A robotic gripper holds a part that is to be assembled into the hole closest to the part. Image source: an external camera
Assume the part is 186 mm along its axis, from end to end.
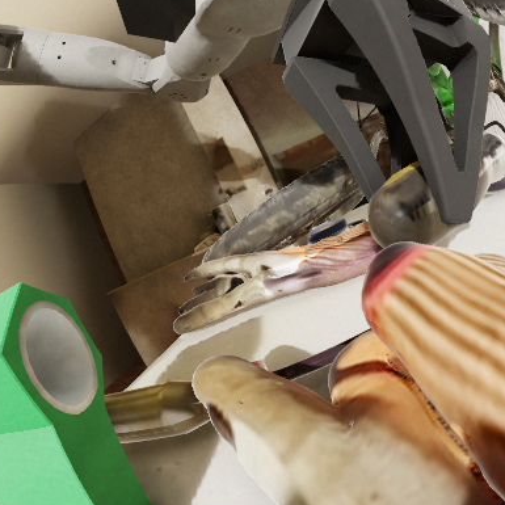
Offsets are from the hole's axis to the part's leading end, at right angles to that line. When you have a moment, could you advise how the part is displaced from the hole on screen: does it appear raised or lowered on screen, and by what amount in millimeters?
Lowered, 5.7 mm
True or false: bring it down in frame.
False
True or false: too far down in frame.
True
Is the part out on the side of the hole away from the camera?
Yes
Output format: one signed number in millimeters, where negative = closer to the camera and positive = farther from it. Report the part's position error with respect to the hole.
3.3
